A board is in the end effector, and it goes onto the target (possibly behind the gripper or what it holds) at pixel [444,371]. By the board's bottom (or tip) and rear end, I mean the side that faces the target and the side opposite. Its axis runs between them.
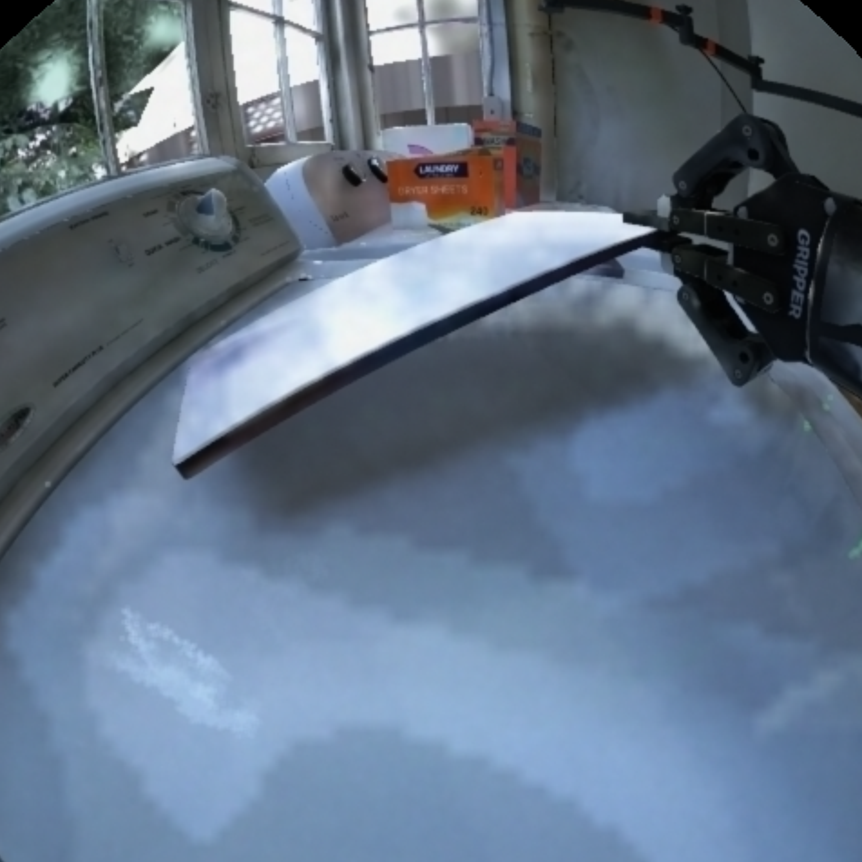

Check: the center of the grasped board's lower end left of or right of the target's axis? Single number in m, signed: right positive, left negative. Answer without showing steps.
-0.0082
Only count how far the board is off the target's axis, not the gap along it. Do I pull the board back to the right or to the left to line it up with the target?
right
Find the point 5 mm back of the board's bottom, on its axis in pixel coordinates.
[419, 273]
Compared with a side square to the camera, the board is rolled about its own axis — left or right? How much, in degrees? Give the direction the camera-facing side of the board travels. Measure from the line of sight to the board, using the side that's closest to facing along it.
Right, 24 degrees
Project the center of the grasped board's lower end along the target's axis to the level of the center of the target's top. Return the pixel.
[427, 343]
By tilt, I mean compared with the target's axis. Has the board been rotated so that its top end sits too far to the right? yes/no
no
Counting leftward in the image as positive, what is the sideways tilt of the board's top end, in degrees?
13°
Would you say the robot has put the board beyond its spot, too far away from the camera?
Yes
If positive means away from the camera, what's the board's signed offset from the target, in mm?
+35.3 mm
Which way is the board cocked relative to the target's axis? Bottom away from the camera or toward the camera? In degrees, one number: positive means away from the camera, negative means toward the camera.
-1
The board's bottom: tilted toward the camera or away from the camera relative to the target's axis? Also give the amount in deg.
Toward, 1 degree
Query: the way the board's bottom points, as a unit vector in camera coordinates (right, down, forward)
[0.30, 0.73, 0.62]
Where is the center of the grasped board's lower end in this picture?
[422, 282]
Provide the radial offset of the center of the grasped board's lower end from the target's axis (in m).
0.0362 m
